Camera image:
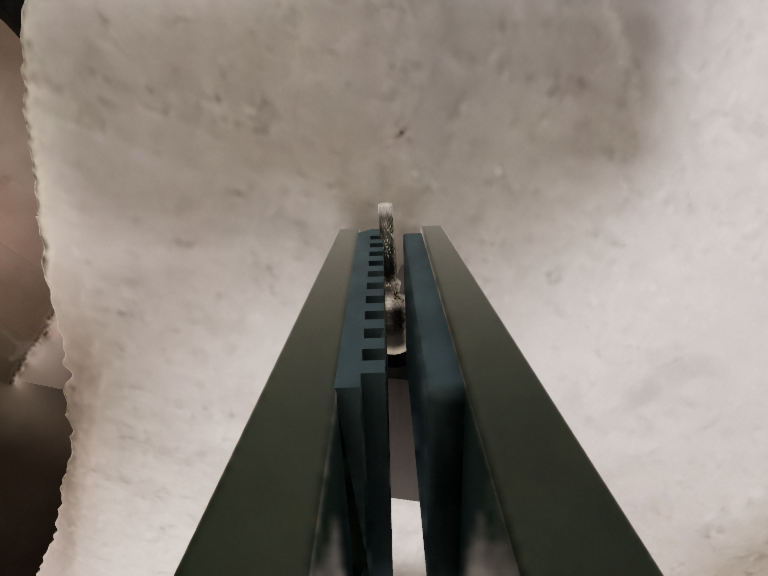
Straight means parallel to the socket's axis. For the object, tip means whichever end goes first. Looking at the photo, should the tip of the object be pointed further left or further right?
It should be pointed further left.

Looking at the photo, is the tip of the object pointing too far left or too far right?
It's pointing too far right.

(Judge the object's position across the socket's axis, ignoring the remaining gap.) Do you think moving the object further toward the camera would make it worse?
Yes

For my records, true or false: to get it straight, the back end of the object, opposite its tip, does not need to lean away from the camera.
False
